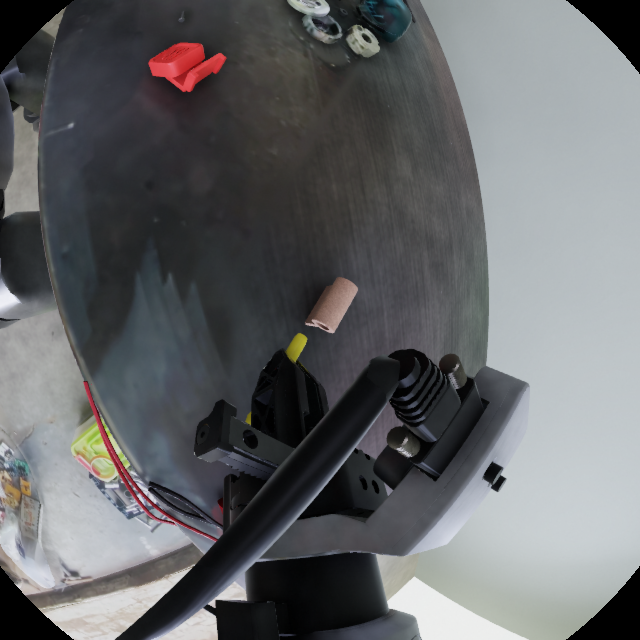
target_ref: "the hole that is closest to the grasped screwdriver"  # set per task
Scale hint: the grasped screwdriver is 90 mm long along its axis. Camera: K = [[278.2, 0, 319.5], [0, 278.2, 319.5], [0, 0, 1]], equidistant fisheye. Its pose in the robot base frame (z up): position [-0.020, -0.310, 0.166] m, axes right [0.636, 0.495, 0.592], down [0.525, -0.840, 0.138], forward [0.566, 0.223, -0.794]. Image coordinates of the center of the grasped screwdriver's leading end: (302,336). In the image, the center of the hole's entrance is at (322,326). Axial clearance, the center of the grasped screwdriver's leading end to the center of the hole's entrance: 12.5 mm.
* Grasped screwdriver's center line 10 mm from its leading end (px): (294,349)
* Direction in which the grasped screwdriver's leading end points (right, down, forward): [0.47, -0.80, 0.38]
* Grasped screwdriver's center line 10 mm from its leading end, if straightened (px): (294,350)
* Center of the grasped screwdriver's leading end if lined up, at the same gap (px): (312,343)

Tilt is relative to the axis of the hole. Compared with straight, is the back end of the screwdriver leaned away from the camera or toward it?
Toward the camera

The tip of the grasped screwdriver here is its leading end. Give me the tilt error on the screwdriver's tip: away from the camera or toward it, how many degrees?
Away from the camera, 10°

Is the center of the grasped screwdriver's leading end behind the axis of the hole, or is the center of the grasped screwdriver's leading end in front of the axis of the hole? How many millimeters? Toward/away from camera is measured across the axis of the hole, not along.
Hard to tell from this view: probably between 6.0 mm in front and 8.0 mm behind. I'd look again from closer, or from another side.

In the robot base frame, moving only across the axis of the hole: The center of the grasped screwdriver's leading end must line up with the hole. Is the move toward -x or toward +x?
+x

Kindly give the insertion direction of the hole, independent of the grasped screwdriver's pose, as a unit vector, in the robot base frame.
[0.00, 1.00, 0.00]

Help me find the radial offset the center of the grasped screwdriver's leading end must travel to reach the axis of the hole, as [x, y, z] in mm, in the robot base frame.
[8.3, 0.0, 1.6]

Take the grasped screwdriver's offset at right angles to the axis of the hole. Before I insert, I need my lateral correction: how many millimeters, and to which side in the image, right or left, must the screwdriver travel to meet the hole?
7.7 mm, right

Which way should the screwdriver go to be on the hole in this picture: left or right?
right
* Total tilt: 10°
